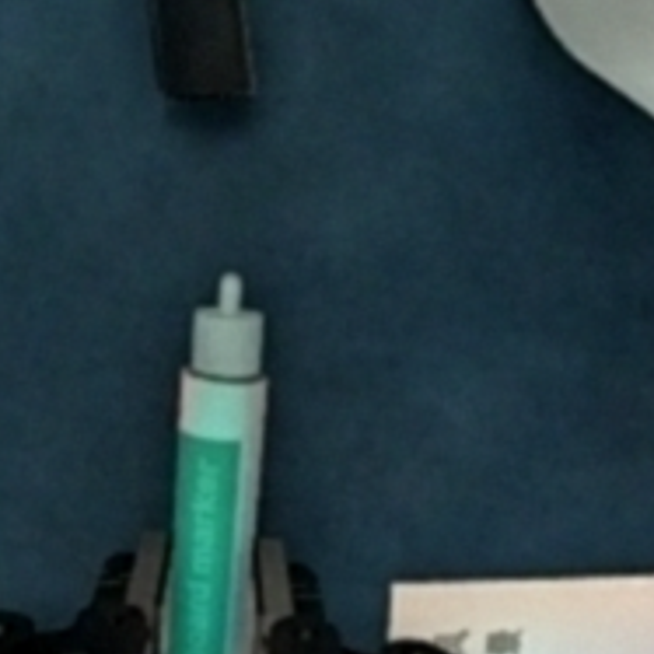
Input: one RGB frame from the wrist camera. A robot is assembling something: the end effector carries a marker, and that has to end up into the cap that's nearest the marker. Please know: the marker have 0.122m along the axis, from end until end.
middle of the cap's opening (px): (209, 97)
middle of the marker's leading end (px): (231, 274)
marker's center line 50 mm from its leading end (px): (214, 525)

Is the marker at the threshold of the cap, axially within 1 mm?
no
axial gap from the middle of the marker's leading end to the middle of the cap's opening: 33 mm
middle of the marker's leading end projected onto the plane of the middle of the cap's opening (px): (211, 97)
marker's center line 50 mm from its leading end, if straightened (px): (256, 521)
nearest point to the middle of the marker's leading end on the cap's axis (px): (229, 274)

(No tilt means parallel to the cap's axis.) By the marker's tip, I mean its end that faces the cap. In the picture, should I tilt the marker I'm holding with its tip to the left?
Yes

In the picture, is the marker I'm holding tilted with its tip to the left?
No
